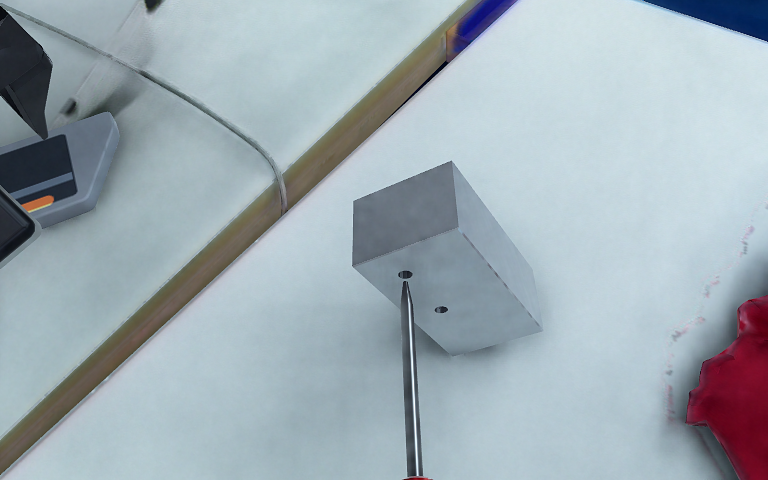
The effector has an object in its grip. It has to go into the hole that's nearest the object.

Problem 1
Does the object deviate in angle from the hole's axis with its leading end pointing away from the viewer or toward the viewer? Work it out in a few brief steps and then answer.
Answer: If it were straight, the object would be seen about 56° from end-on
It's seen about 51° from end-on
Its back end leans 56 - 51 = 5° toward the viewer, so its leading end points away from the viewer
Answer: away

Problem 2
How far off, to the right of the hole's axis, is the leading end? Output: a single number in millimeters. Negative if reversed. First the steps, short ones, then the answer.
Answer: Leading end at [405, 282], hole at [405, 274]
Gap along the axis ≈ 3.1 mm
Pushed straight in, it lands at [405, 275]
Its miss has a component of 0.3 px to the left
Scale that way ≈ 2.71 px/mm
Offset = 0.3 / 2.71 = 0.1 mm
Answer: -0.1

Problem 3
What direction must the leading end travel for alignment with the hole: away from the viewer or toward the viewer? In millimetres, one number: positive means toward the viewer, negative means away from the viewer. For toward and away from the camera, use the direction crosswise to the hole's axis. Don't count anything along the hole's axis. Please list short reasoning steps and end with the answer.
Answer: Leading end at [405, 282], hole at [405, 274]
Gap along the axis ≈ 3.1 mm
Pushed straight in, it lands at [405, 275]
Its miss has a component of 0.9 px away from the viewer
Scale that way ≈ 1.54 px/mm
Offset = 0.9 / 1.54 = 0.6 mm
Answer: 0.6
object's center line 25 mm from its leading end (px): [408, 339]
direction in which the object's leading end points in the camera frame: [-0.02, -0.74, 0.68]
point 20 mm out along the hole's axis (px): [407, 321]
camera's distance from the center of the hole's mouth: 24.7 cm
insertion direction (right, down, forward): [-0.01, -0.79, 0.61]
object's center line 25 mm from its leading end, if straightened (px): [407, 343]
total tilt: 5°
